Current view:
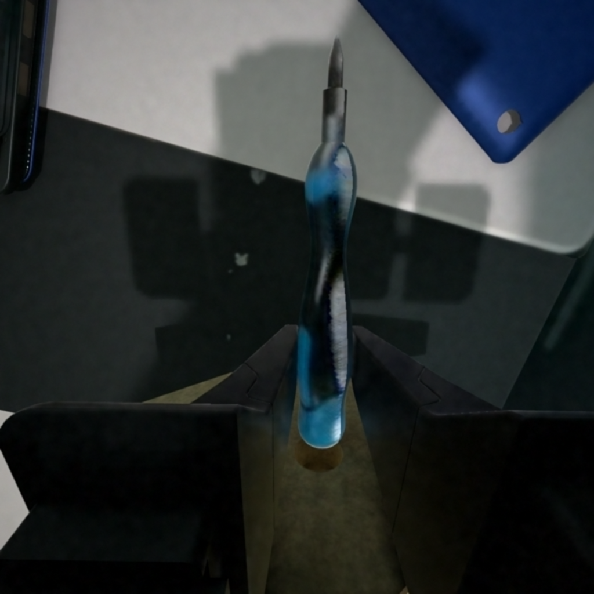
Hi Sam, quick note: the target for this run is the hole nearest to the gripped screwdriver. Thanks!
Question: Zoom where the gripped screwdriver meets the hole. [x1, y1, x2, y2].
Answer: [180, 250, 440, 510]
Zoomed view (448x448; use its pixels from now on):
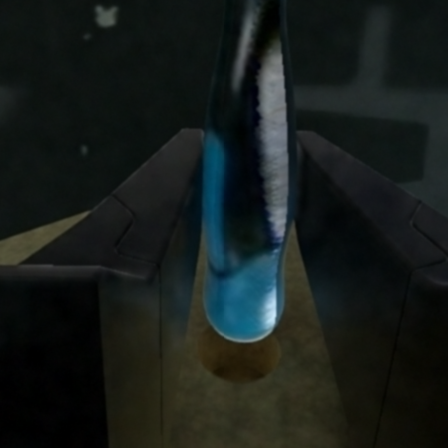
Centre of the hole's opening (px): (238, 348)
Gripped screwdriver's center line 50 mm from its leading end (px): (252, 105)
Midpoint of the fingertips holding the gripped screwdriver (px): (237, 154)
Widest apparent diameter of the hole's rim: 86 px
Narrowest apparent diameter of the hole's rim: 63 px
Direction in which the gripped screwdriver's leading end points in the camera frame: [-0.01, 0.93, 0.36]
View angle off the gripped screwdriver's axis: 46°
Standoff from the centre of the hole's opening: 3.7 mm
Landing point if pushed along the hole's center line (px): (241, 335)
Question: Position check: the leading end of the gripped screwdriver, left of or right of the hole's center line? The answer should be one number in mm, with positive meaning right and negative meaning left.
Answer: 0.7
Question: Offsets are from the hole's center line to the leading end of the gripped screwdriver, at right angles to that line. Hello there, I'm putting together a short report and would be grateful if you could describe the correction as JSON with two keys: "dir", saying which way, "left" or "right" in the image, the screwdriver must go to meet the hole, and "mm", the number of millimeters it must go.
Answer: {"dir": "left", "mm": 0.7}
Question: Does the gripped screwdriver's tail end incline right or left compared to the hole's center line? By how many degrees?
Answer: Right, 1°
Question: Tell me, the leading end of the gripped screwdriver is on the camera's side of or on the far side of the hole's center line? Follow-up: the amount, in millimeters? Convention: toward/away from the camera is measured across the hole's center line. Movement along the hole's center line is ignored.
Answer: Far side, 3.8 mm
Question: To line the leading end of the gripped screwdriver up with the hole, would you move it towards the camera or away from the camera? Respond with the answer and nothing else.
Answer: Towards
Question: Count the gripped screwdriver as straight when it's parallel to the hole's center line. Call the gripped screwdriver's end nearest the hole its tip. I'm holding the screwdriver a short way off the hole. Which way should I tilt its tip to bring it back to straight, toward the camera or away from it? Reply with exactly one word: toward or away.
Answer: toward
